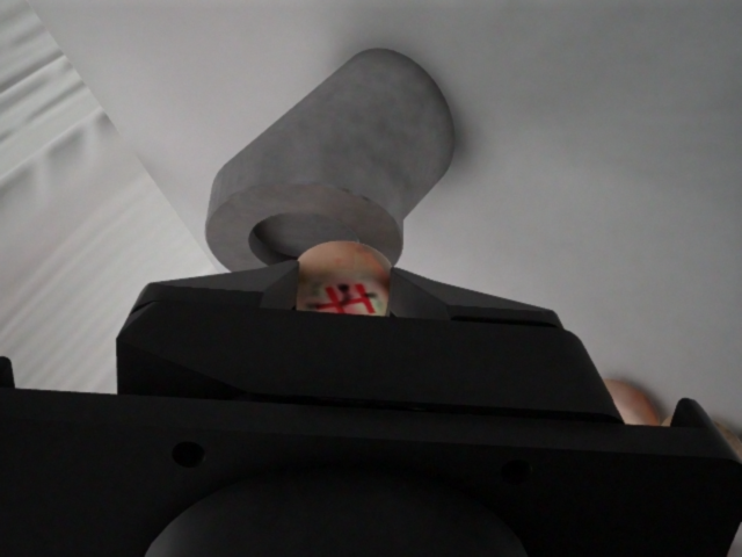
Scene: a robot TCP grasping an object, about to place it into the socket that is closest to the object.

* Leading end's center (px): x=343, y=271
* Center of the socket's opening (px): x=304, y=245
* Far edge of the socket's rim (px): x=303, y=275
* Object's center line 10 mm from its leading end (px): x=342, y=301
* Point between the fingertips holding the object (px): x=342, y=286
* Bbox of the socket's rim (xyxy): [248, 211, 360, 275]
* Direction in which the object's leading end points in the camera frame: [0.01, -0.77, 0.63]
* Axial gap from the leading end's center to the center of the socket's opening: 11.5 mm
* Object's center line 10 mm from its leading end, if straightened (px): x=342, y=304
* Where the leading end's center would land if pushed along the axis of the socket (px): x=345, y=235
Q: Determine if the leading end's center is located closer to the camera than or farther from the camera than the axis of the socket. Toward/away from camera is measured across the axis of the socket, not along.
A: Closer
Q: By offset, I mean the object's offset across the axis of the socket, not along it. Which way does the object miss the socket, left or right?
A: right
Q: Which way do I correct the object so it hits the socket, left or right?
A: left
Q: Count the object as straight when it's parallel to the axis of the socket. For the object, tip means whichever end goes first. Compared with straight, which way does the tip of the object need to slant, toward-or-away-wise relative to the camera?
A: Toward the camera
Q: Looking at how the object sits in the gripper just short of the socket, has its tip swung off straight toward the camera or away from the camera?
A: Its tip has swung 7° away from the camera.
